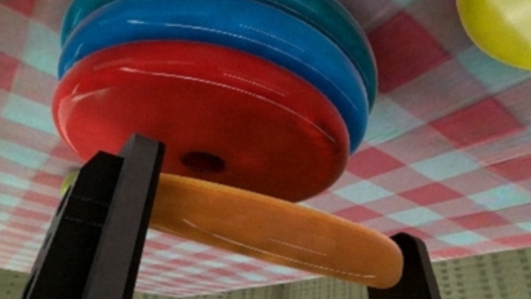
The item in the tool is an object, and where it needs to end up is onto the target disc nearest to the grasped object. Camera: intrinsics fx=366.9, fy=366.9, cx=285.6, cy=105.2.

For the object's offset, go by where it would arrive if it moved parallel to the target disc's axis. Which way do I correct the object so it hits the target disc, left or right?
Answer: left
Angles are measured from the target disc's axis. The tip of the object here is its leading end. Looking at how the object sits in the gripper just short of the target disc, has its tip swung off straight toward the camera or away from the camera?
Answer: Its tip has swung 14° toward the camera.
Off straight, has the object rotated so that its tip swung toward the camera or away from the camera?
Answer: Toward the camera
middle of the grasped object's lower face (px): (261, 210)
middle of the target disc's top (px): (204, 162)
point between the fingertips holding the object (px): (287, 191)
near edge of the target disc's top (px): (204, 78)
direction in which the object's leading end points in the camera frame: [0.24, -0.90, 0.36]
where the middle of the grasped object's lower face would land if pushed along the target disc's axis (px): (266, 170)
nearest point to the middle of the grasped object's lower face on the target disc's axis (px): (195, 202)
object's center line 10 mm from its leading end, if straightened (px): (257, 242)
